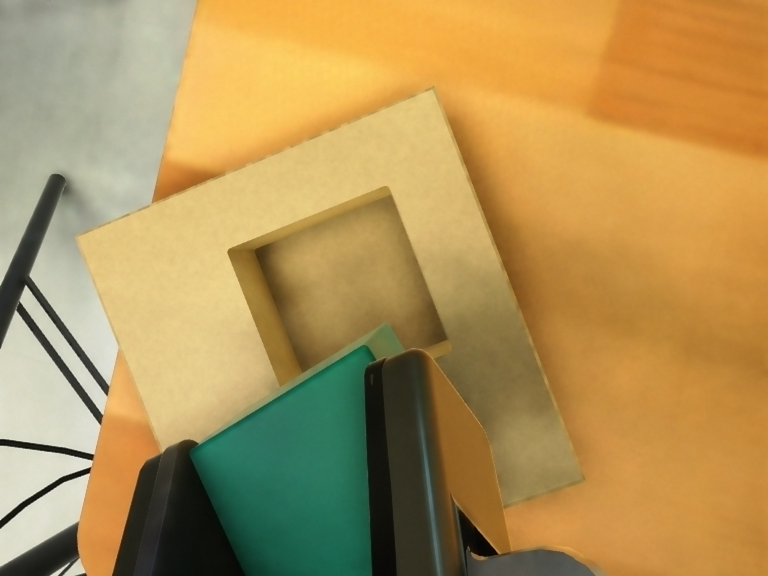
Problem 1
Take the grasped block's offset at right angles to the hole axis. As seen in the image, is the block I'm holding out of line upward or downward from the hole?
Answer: downward

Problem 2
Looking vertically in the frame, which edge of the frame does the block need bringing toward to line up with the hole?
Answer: The top edge

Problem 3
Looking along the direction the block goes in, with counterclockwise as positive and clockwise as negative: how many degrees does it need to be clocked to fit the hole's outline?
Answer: -11°

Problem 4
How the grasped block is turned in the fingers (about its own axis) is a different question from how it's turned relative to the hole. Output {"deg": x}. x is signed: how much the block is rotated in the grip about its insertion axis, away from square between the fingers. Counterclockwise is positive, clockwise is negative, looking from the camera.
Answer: {"deg": 7}

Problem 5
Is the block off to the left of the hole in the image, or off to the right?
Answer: It's off to the right.

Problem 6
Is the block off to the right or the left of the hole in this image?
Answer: The right
